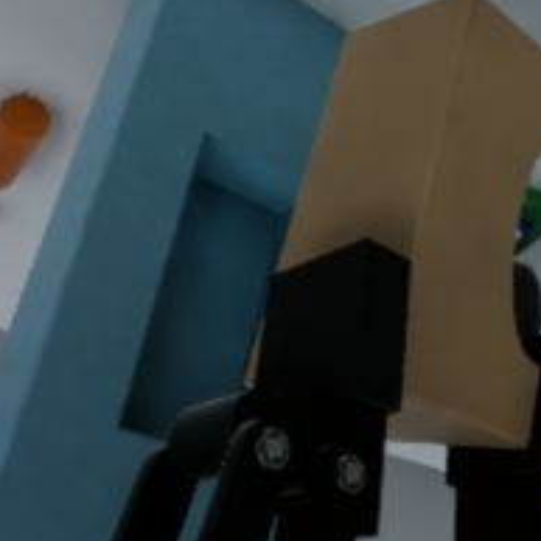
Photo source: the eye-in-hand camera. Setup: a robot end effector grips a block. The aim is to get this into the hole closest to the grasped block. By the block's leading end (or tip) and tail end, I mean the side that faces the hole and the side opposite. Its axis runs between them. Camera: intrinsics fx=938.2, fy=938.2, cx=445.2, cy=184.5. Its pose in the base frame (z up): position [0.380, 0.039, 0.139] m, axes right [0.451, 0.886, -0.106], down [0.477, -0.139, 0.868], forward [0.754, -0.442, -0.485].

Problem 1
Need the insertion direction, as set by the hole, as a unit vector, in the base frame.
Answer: [0.34, -0.94, 0.00]
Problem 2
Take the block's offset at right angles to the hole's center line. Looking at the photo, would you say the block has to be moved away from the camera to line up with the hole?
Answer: Yes
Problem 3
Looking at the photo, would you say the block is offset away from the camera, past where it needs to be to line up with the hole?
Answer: No
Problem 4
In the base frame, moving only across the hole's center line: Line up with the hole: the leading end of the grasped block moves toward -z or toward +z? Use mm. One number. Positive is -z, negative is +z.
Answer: -0.1
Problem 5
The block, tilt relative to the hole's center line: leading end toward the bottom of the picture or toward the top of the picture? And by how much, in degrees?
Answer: 9° up
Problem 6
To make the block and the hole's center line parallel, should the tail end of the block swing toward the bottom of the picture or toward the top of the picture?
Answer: Up
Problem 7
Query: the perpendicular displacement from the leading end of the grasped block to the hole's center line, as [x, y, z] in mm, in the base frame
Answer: [1.9, 0.7, 0.1]
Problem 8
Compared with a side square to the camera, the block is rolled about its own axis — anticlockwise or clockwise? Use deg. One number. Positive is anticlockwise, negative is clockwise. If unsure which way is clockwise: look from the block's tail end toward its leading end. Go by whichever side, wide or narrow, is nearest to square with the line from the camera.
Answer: -31
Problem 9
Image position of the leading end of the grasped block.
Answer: [364, 233]
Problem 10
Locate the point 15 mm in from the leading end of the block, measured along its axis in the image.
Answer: [432, 222]
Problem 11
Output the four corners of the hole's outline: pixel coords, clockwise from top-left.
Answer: [204, 130], [323, 192], [265, 471], [116, 427]
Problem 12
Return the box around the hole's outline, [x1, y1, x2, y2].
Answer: [116, 130, 323, 471]
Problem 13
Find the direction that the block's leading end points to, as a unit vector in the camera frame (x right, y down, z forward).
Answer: [-0.73, 0.15, 0.67]
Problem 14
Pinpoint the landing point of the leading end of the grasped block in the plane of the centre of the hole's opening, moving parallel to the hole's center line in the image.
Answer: [224, 291]
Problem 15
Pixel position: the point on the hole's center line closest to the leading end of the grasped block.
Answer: [374, 238]
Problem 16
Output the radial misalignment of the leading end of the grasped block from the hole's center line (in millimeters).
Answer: 2.1
